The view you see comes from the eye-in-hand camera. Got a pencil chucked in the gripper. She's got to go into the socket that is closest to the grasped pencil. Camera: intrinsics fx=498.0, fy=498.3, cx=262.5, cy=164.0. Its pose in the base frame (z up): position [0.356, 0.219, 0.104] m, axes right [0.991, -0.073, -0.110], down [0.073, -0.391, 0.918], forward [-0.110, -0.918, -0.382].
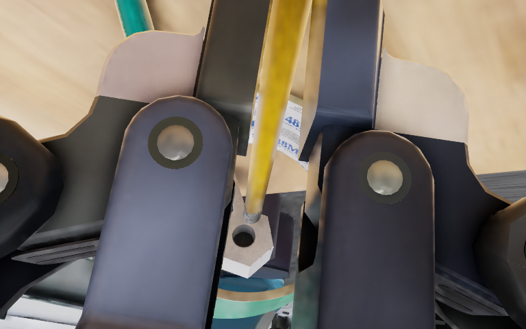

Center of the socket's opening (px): [243, 235]
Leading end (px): [251, 215]
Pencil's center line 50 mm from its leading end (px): [259, 174]
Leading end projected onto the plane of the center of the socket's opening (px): [248, 239]
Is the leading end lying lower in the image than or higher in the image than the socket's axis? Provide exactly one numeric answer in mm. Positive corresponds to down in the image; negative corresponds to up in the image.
+2.1
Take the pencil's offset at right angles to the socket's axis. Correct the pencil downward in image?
No
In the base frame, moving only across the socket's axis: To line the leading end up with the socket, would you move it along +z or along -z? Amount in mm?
-z, 1.9 mm
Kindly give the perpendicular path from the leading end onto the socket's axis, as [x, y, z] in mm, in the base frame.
[-2.7, 0.3, -1.9]
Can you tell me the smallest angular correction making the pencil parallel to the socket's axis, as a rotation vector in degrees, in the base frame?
[0, 0, 1]
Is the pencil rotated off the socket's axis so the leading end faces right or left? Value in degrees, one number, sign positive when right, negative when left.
-1
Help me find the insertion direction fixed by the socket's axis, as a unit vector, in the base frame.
[-0.13, -0.99, 0.00]
